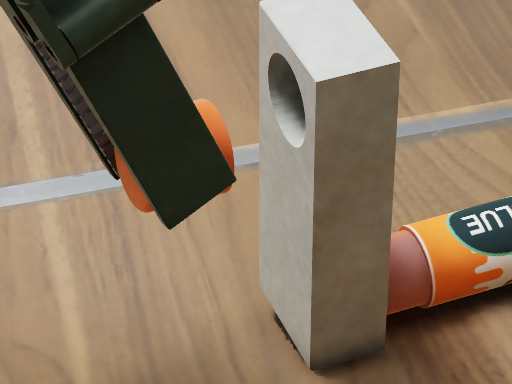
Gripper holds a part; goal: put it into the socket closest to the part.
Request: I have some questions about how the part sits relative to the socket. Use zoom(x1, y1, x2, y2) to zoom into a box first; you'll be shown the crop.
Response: zoom(160, 0, 400, 240)
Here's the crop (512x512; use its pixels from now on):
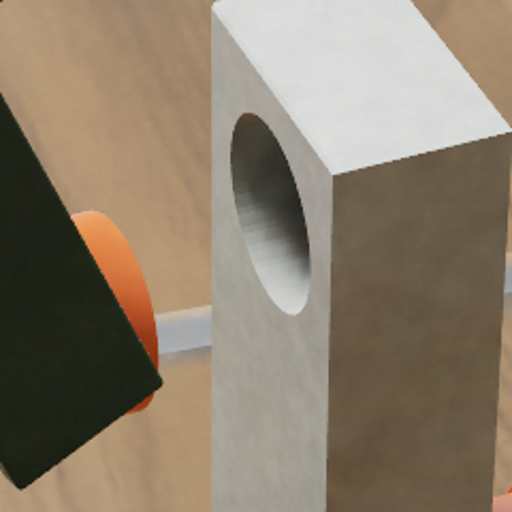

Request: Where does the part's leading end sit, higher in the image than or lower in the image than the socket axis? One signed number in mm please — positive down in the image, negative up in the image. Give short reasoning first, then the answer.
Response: Leading end at [114, 311], socket at [269, 213]
Gap along the axis ≈ 26.1 mm
Pushed straight in, it lands at [296, 265]
Its miss has a component of 56.8 px down in the image
Scale that way ≈ 7.42 px/mm
Offset = 56.8 / 7.42 = 7.7 mm
=> 7.7

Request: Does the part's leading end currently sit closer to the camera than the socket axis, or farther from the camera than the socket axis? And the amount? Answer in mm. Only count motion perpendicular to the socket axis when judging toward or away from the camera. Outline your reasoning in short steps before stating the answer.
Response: Leading end at [114, 311], socket at [269, 213]
Gap along the axis ≈ 26.1 mm
Pushed straight in, it lands at [296, 265]
Its miss has a component of 13.0 px closer to the camera
Scale that way ≈ 2.34 px/mm
Offset = 13.0 / 2.34 = 5.6 mm
=> closer, 5.6 mm
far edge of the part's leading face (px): [78, 319]
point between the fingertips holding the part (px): [15, 360]
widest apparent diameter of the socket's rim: 207 px
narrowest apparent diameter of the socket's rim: 65 px
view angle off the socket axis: 72°
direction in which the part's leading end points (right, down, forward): [0.90, -0.24, 0.38]
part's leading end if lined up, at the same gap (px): [89, 258]
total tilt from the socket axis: 5°
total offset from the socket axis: 9.5 mm
